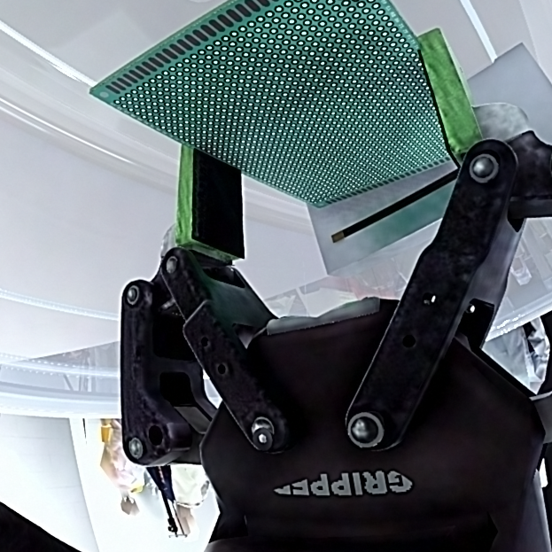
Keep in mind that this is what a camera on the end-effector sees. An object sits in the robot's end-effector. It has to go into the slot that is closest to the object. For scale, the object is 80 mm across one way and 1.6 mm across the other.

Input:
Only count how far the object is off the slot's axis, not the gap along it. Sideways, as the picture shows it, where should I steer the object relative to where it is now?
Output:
Further right
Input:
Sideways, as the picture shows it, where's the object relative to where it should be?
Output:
Too far left
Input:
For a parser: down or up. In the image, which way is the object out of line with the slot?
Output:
up
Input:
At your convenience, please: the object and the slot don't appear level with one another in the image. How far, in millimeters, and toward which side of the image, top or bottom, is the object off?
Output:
Toward the top, 5 mm
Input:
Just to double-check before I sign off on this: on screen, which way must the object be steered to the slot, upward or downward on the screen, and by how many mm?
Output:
Downward, 5 mm
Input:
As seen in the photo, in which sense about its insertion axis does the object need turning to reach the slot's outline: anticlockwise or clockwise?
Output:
anticlockwise
